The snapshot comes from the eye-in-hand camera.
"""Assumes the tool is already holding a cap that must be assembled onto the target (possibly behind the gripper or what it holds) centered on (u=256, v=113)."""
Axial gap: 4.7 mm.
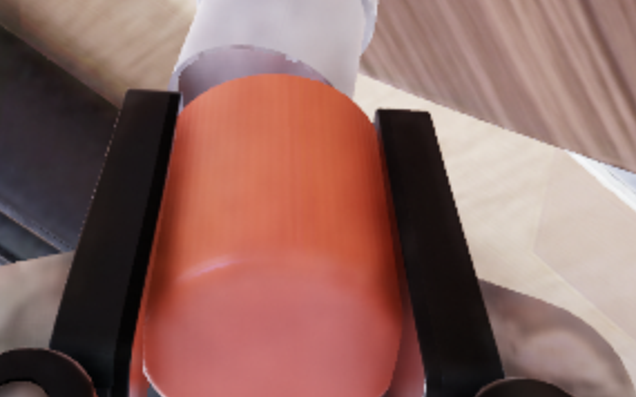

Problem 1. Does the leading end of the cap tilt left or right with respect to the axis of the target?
left
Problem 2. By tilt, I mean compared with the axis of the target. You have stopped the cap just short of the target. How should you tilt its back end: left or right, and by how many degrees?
Left, 10°
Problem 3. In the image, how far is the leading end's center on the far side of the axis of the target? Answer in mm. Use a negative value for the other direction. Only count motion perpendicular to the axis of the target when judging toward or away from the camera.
+1.7
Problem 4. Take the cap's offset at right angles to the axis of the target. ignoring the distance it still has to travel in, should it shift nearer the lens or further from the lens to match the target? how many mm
nearer the lens, 1.7 mm
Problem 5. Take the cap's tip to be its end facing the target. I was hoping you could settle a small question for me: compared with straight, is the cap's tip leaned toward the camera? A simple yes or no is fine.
No
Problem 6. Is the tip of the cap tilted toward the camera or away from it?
away
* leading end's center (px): (272, 158)
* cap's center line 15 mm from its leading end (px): (272, 262)
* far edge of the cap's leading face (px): (255, 235)
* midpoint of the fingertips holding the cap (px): (274, 160)
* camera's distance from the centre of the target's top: 11.0 cm
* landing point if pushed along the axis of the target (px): (279, 129)
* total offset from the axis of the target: 3.7 mm
